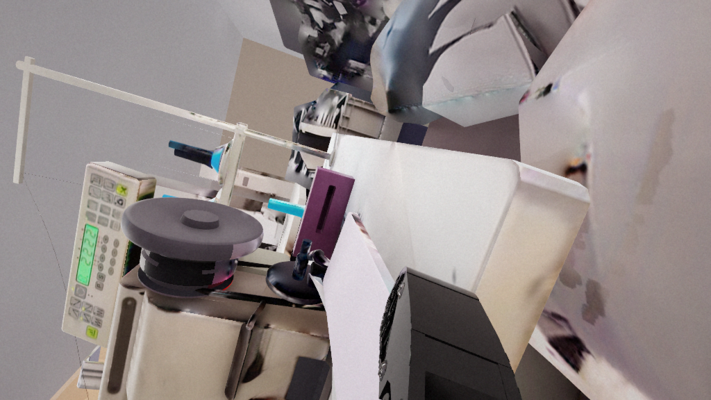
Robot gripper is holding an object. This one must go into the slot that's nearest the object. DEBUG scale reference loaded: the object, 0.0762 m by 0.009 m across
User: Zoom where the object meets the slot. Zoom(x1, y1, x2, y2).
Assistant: zoom(170, 100, 470, 400)
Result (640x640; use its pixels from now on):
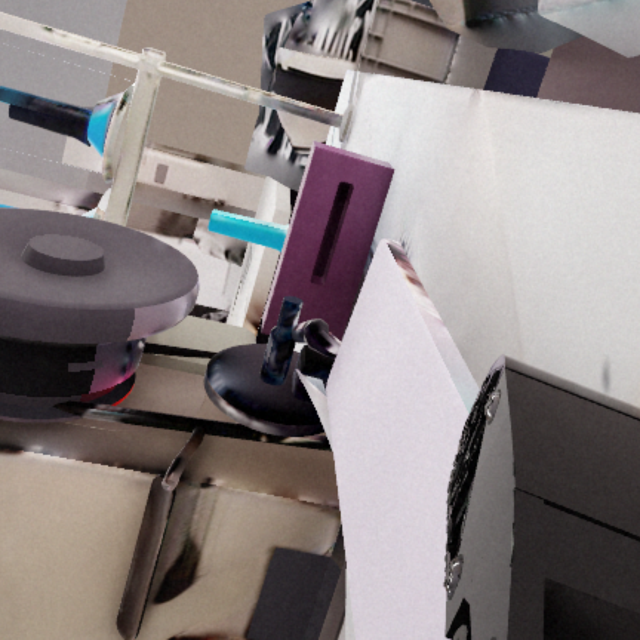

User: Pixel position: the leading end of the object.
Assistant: [361, 314]

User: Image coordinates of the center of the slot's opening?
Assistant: [331, 234]

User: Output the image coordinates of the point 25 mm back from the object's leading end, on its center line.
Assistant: [368, 340]

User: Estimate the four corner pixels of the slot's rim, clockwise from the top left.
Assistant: [339, 180], [354, 184], [323, 286], [309, 282]

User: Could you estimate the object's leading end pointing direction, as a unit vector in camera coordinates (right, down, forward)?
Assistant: [-0.17, -0.27, 0.95]

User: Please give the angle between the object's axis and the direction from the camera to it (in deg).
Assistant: 26

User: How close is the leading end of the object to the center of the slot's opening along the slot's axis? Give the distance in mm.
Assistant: Hard to tell from this far: about 156 to 204 mm. A closer look would help.

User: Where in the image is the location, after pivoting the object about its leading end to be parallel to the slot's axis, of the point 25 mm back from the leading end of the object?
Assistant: [368, 338]

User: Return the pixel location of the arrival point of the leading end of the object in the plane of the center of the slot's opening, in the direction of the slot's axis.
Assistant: [333, 217]

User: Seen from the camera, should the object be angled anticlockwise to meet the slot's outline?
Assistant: Yes

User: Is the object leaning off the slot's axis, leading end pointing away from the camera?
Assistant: No

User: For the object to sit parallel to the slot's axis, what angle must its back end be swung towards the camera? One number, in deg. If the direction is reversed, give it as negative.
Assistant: 2

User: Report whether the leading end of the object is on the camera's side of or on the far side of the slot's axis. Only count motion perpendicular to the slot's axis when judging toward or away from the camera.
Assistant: Camera's side

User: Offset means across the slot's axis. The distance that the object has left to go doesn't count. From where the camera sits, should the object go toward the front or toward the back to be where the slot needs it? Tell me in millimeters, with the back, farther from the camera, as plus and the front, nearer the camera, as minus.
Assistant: +11.4 mm
